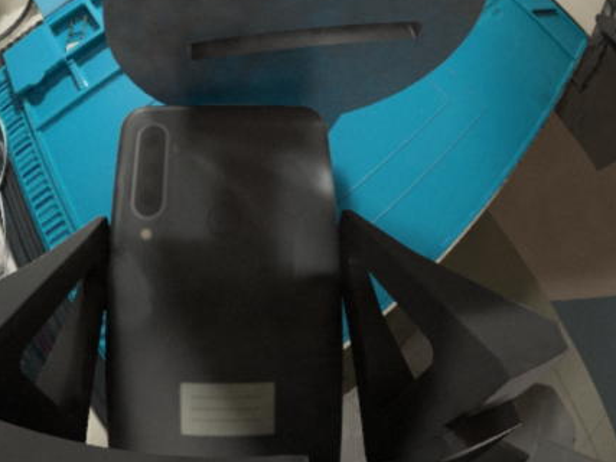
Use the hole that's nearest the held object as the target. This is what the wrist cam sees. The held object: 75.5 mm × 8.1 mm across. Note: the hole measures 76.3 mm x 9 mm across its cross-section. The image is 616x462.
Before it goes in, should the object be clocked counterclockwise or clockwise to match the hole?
counterclockwise

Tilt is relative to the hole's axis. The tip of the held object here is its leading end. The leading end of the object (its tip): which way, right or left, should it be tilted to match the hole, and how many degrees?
Left, 5°

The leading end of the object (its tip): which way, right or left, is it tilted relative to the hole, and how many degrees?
Right, 5°

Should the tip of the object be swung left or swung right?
It should be swung left.

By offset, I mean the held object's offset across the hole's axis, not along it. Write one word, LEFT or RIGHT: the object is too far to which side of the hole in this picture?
LEFT

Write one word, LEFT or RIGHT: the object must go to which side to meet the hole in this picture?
RIGHT

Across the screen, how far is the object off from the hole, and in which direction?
33.1 mm to the left

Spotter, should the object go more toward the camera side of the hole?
Yes

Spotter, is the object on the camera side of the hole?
No
